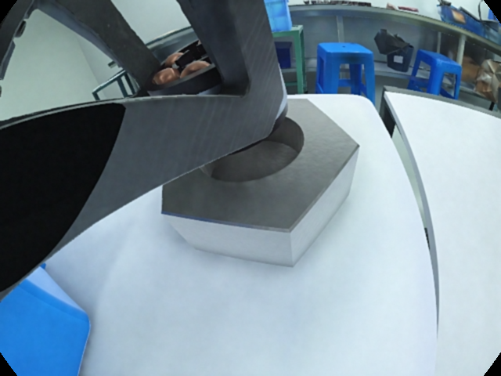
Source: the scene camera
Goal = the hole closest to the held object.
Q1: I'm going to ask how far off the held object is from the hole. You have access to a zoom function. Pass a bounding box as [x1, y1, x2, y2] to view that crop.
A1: [120, 0, 380, 260]
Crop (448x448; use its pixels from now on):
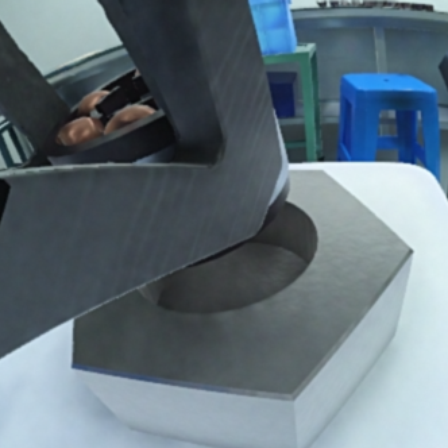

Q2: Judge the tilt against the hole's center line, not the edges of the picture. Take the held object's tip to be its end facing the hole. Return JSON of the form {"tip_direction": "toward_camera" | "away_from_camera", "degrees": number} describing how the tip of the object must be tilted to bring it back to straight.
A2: {"tip_direction": "toward_camera", "degrees": 8}

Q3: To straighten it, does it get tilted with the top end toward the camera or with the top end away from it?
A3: Top away

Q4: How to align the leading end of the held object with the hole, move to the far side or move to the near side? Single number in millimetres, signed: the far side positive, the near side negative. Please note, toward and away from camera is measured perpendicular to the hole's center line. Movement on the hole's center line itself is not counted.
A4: -1.1

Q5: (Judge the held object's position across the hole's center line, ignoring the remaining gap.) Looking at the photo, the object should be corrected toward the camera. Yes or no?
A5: Yes

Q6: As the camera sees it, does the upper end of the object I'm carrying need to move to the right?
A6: Yes

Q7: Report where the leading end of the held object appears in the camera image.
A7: (198, 196)

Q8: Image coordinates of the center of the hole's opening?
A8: (221, 242)

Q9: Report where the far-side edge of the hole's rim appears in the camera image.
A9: (208, 199)

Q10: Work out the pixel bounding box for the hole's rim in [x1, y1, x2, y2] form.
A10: [132, 194, 318, 313]

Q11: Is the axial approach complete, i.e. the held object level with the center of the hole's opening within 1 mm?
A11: No

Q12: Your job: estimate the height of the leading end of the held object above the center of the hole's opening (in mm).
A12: 10.8

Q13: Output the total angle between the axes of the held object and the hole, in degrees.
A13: 11
